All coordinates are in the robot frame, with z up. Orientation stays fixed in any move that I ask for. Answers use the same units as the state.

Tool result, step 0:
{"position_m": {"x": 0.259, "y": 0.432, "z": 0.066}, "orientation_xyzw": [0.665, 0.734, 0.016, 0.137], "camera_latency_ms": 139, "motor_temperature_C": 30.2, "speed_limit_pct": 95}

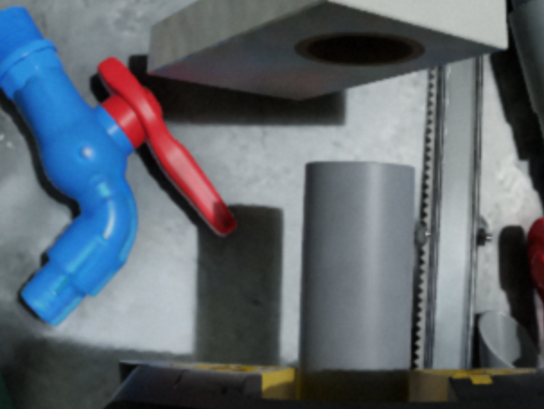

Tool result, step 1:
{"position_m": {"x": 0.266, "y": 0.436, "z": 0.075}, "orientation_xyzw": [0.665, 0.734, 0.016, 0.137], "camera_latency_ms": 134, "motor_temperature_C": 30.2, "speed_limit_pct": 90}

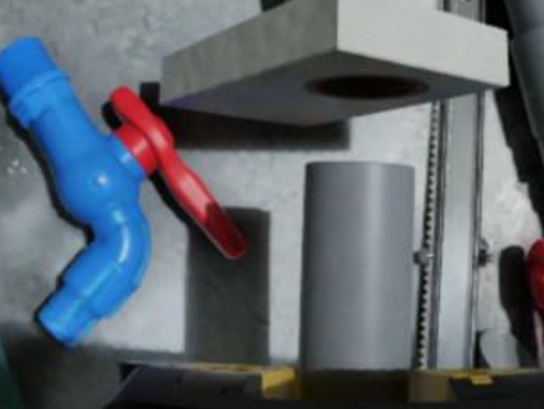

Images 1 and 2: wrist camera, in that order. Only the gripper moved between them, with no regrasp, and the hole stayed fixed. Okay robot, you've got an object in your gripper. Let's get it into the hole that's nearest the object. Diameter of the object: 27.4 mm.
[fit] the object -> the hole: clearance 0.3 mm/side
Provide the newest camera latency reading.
134 ms
